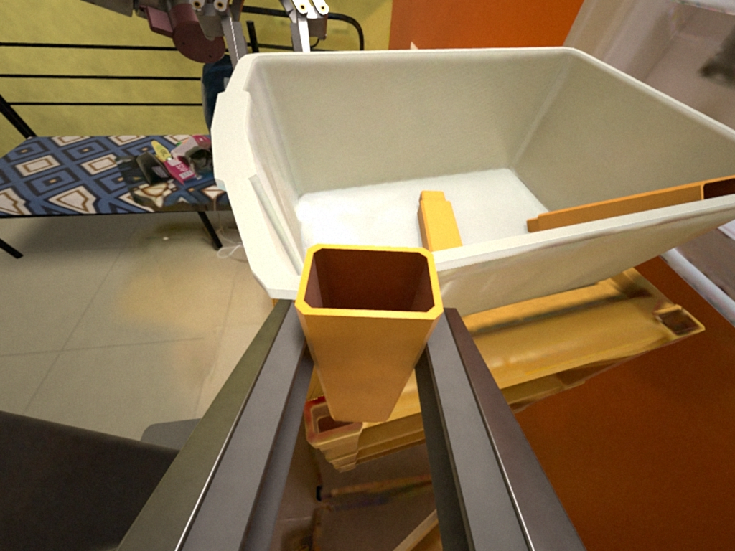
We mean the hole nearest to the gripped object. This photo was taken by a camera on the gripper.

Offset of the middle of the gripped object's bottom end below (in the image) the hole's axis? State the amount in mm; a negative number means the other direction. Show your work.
Leading end at (360, 408), hole at (332, 414)
Gap along the axis ≈ 1.8 mm
Pushed straight in, it lands at (360, 409)
Its miss has a component of 5.7 px up in the image
Scale that way ≈ 1.67 px/mm
Offset = 5.7 / 1.67 = 3.4 mm
=> -3.4
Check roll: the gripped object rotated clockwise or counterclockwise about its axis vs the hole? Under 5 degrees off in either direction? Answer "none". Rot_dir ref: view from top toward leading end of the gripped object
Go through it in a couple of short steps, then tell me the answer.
Across its leading end, its midline runs from (340, 407) to (379, 409)
Matched to the hole, that would run from (340, 413) to (379, 403)
So it's rolled about 16° clockwise
=> clockwise
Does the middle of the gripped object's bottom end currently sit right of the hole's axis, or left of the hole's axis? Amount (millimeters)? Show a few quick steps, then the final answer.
Leading end at (360, 408), hole at (332, 414)
Gap along the axis ≈ 1.8 mm
Pushed straight in, it lands at (360, 409)
Its miss has a component of 27.3 px right
Scale that way ≈ 1.52 px/mm
Offset = 27.3 / 1.52 = 18.0 mm
=> right, 18.0 mm
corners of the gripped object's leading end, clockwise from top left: (341, 394), (379, 396), (379, 422), (339, 421)
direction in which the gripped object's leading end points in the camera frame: [-0.04, 0.62, 0.78]
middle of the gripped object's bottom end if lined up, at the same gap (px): (332, 413)
